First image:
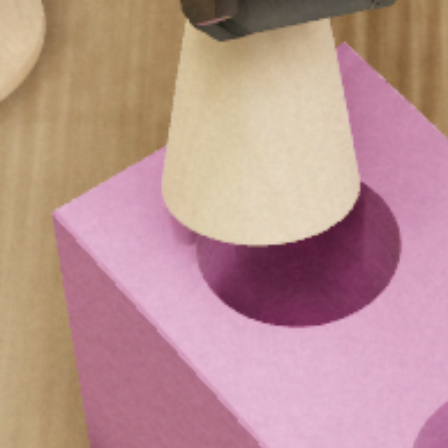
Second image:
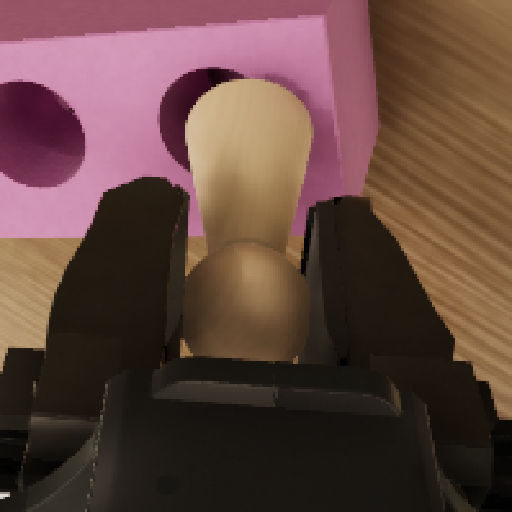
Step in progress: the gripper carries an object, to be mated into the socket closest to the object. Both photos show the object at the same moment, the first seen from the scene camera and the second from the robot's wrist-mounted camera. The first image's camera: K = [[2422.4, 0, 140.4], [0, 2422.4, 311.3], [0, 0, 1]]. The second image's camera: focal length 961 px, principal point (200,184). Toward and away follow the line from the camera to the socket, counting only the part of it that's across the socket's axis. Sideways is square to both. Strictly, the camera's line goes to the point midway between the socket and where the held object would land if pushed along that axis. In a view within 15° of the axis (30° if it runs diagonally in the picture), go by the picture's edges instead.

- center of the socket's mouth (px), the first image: (298,244)
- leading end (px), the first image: (260,186)
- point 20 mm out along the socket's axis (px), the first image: (294,138)
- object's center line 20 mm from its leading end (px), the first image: (258,49)
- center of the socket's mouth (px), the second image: (218,126)
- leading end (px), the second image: (249,133)
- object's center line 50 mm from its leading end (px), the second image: (245,310)
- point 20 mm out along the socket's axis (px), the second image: (190,171)
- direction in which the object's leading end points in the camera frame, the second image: [0.05, -0.58, 0.81]
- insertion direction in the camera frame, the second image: [0.27, -0.45, 0.85]
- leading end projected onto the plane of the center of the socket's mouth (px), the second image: (254,124)
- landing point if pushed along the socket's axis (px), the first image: (261,209)
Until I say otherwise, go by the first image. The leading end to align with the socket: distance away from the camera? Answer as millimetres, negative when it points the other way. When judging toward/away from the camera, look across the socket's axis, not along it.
-5.9
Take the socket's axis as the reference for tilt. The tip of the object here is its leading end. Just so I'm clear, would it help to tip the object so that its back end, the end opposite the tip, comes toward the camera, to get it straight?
Yes
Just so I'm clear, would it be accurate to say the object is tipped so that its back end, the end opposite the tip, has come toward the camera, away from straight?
No
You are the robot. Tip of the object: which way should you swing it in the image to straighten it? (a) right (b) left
a
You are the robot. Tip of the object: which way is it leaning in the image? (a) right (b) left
b
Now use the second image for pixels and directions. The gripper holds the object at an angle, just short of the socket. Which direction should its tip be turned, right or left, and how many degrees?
Right, 14 degrees
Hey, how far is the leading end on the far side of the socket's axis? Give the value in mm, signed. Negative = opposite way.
-4.5
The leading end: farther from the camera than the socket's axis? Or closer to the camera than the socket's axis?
closer
